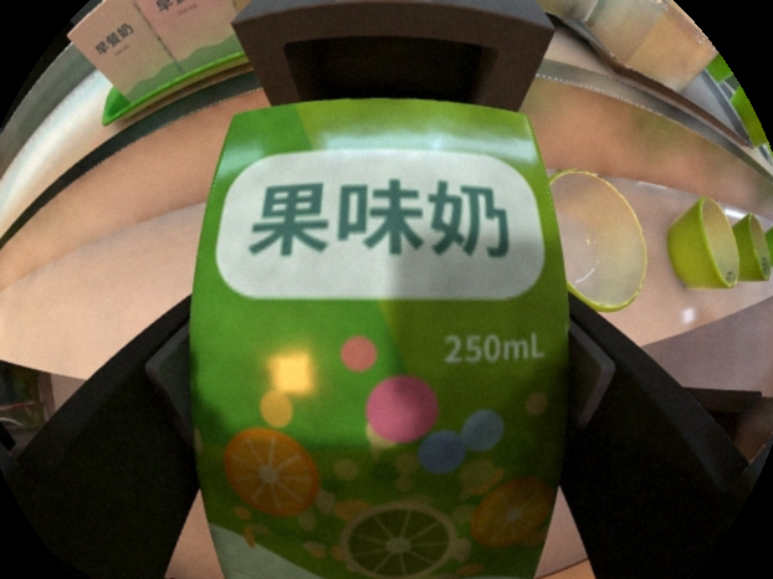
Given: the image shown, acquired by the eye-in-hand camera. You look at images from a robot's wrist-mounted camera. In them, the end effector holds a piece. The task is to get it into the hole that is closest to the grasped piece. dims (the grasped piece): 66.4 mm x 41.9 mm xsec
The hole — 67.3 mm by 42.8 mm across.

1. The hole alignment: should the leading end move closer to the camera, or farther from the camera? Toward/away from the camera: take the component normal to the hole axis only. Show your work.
Leading end at [380, 153], hole at [389, 86]
Gap along the axis ≈ 36.5 mm
Pushed straight in, it lands at [391, 72]
Its miss has a component of 13.5 px closer to the camera
Scale that way ≈ 2.15 px/mm
Offset = 13.5 / 2.15 = 6.3 mm
Answer: Farther
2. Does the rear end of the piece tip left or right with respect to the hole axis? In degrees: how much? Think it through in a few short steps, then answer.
Leading end at [380, 153]
50 mm back along its center line: [379, 354]
If it were straight, that would be at [357, 352]
The difference has a component of 21.6 px right
At about 4.7 px/mm, that's 21.6 / 4.7 = 4.6 mm
Its rear end leans asin(4.6 / 50) = 5° that way, so its leading end points left
Answer: Right, 5°
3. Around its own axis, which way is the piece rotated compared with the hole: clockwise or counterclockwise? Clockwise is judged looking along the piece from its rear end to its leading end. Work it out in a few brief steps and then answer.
Across its leading end, its midline runs from [262, 160] to [499, 161]
Matched to the hole, that would run from [264, 163] to [500, 158]
So it's rolled about 3° clockwise
Answer: Clockwise
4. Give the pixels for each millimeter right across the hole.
2.9
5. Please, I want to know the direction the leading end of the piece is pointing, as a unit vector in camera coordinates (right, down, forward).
[0.01, -0.99, 0.15]
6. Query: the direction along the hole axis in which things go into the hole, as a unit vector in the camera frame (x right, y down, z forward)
[0.10, -0.98, 0.15]
